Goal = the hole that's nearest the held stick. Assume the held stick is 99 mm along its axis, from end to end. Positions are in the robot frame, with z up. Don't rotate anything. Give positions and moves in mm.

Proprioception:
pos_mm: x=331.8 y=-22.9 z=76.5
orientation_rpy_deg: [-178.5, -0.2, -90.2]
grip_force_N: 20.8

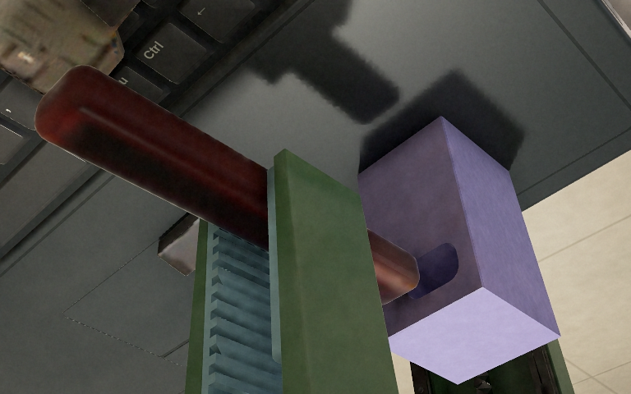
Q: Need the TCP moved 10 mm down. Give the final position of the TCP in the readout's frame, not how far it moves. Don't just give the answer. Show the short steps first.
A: Now at x=331.8 y=-22.9 z=76.5
Move by x=0.0 y=0.0 z=-10.0
x: 331.8 + 0.0 = 331.8
y: -22.9 + 0.0 = -22.9
z: 76.5 - 10.0 = 66.5
=> x=331.8 y=-22.9 z=66.5
